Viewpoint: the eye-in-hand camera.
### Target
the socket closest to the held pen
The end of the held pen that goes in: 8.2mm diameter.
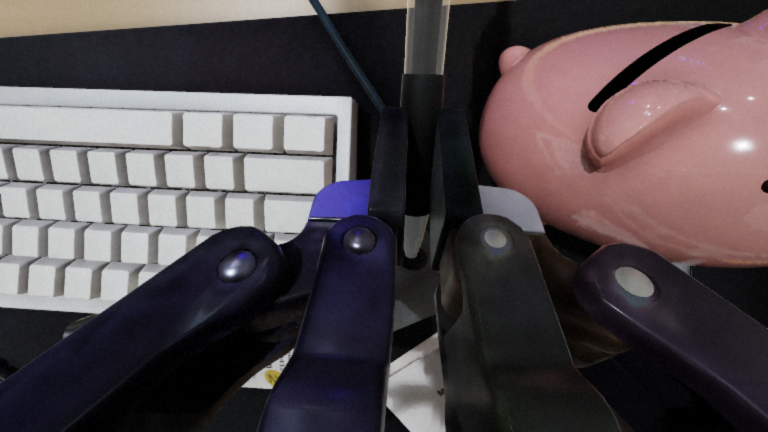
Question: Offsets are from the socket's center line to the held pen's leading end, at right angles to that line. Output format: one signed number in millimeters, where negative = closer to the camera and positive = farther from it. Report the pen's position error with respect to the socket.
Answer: -3.5
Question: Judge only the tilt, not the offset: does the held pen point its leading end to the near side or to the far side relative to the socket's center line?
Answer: near side
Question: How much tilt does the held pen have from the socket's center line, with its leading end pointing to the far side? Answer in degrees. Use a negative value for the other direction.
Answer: -18
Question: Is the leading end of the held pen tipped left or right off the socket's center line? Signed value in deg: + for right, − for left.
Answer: 3
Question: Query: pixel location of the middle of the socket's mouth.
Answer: [412, 257]
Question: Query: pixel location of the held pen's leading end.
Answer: [411, 255]
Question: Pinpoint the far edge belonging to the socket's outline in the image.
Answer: [413, 245]
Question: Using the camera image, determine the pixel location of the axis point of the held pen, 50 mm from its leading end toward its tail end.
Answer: [422, 93]
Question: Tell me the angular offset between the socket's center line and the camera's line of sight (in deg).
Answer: 38 degrees
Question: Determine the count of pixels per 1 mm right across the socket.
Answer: 2.8
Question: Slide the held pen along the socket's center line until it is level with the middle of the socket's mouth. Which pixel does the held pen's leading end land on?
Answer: [409, 265]
